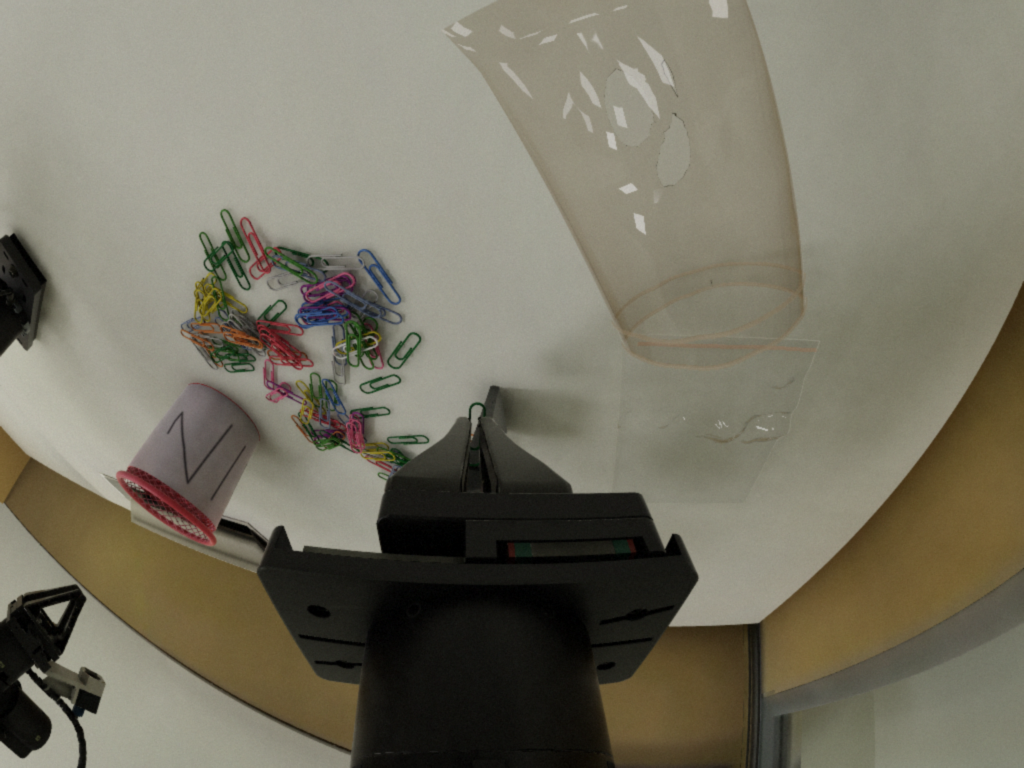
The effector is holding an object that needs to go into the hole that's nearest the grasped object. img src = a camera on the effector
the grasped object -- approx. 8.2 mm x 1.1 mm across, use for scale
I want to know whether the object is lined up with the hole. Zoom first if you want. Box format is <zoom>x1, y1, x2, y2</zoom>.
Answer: <zoom>440, 400, 540, 500</zoom>
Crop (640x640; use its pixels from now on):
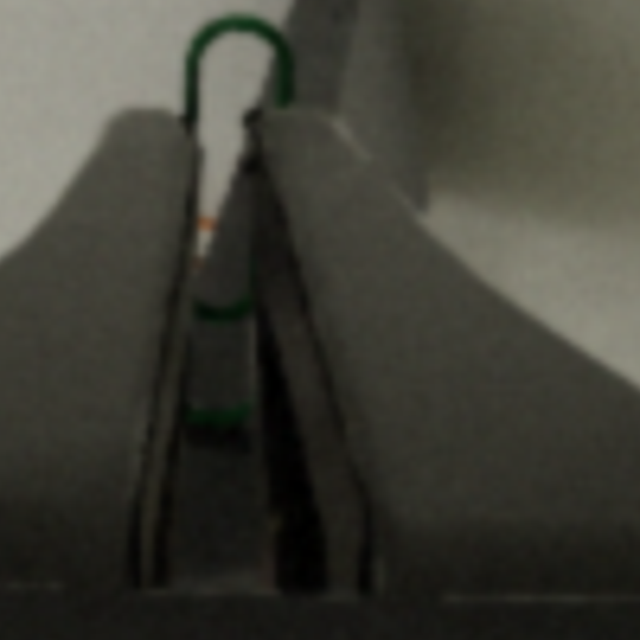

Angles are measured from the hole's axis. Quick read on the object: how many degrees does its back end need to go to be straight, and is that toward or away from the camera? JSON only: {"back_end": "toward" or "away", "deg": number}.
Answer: {"back_end": "toward", "deg": 18.0}

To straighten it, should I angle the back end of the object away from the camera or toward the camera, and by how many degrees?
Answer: Toward the camera, 18.0 degrees

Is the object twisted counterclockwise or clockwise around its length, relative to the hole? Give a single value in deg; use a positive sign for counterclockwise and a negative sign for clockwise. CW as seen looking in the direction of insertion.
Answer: 14.1

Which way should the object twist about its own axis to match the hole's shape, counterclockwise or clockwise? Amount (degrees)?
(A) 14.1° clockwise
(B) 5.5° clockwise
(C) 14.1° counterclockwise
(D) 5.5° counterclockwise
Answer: A

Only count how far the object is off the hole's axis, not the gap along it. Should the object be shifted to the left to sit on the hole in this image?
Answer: Yes

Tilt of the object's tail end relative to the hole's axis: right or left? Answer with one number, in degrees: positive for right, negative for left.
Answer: 15.7

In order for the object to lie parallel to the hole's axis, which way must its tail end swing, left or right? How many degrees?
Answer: left, 15.7°

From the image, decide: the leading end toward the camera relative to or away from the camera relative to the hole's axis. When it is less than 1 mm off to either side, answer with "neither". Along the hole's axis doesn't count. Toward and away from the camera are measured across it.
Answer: neither

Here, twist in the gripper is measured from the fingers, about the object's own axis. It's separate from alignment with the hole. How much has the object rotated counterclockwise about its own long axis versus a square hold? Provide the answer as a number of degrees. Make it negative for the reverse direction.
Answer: -0.7

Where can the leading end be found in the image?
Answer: (214, 424)

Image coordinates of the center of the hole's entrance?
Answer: (201, 434)

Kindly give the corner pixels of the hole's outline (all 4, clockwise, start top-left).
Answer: (140, 414), (270, 427), (263, 454), (133, 441)

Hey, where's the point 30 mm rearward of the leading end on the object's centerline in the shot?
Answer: (232, 33)

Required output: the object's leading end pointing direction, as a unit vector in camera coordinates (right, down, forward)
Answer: [-0.08, 0.92, 0.39]

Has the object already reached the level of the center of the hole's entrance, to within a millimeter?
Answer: yes

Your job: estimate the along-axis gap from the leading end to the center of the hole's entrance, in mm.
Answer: 0 mm

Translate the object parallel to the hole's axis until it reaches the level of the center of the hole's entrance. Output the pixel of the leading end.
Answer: (215, 428)

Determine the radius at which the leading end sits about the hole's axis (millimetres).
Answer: 1 mm
